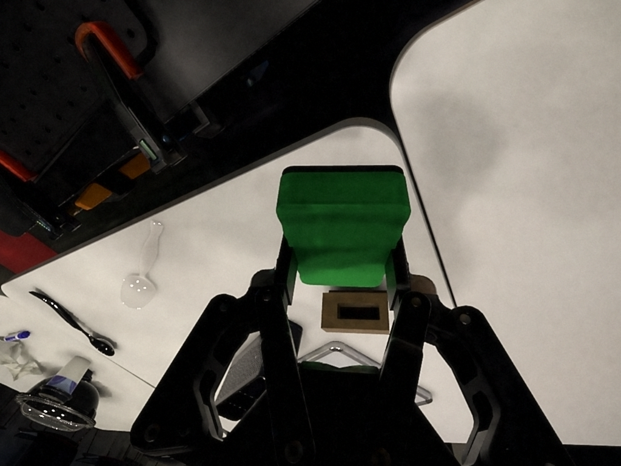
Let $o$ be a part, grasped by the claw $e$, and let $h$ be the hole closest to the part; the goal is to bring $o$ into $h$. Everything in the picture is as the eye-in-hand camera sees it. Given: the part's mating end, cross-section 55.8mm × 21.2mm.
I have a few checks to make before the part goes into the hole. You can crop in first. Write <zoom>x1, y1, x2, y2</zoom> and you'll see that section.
<zoom>210, 130, 470, 390</zoom>
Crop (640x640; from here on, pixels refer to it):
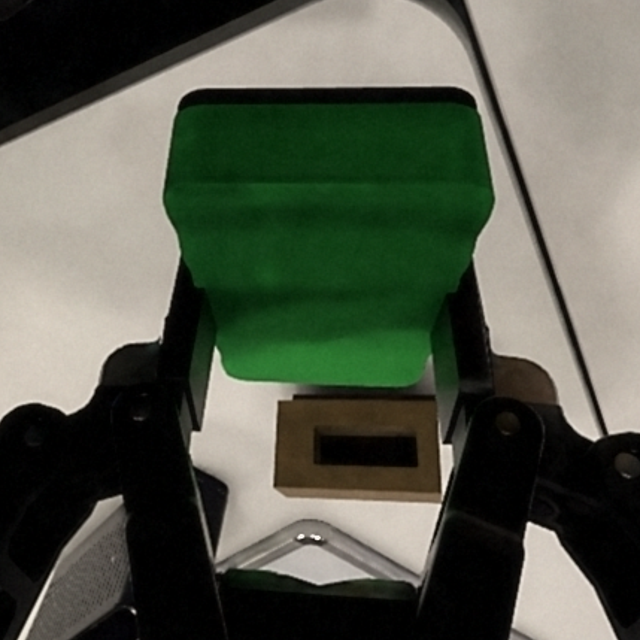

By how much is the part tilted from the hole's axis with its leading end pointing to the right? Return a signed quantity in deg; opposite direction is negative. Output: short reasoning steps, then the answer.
Leading end at x=321, y=351
50 mm back along its center line: x=322, y=275
If it were straight, that would be at x=289, y=282
The difference has a component of 33.0 px to the right
At about 4.24 px/mm, that's 33.0 / 4.24 = 7.8 mm
Its tail end leans asin(7.8 / 50) = 9° that way, so its leading end points to the left
So: -9

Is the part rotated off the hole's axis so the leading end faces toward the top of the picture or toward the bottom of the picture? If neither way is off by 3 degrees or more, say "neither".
neither

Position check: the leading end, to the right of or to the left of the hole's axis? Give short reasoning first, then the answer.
Leading end at x=321, y=351, hole at x=364, y=445
Gap along the axis ≈ 190.7 mm
Pushed straight in, it lands at x=374, y=466
Its miss has a component of 8.1 px to the right
Scale that way ≈ 1.86 px/mm
Offset = 8.1 / 1.86 = 4.4 mm
So: Right

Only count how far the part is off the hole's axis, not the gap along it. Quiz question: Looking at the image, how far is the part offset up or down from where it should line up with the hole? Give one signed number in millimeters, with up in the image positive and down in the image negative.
-11.2 mm

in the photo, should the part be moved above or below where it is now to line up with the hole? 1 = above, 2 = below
1

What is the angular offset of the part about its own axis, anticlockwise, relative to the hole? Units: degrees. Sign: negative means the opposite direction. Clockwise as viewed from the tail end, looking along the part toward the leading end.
1

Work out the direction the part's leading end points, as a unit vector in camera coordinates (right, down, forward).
[0.09, 0.48, 0.87]
